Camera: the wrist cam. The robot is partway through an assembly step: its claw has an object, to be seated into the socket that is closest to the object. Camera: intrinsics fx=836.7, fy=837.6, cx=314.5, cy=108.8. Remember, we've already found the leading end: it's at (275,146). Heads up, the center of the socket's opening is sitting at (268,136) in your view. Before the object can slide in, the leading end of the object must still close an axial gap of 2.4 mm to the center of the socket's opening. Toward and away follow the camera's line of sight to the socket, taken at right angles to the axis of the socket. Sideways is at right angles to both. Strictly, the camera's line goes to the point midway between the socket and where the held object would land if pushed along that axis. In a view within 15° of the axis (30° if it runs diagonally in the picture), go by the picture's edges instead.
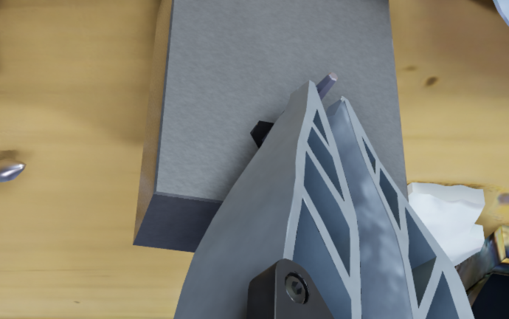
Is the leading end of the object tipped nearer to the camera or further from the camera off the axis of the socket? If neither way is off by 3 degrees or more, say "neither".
Nearer

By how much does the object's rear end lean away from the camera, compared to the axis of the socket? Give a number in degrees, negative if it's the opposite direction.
10

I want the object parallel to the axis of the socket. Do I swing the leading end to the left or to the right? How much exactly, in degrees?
5 degrees right

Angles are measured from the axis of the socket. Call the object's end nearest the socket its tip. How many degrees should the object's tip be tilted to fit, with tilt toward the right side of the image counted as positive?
5°

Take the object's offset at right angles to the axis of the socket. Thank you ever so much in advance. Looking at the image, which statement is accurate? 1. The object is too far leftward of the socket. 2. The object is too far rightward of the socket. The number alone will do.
2

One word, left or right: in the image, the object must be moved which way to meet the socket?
left

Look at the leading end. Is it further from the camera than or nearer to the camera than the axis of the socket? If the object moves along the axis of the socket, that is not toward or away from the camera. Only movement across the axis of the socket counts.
Nearer

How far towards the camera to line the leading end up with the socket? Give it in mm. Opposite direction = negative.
-3
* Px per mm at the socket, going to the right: 4.6
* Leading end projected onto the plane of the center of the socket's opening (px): (272,152)
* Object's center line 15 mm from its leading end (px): (308,104)
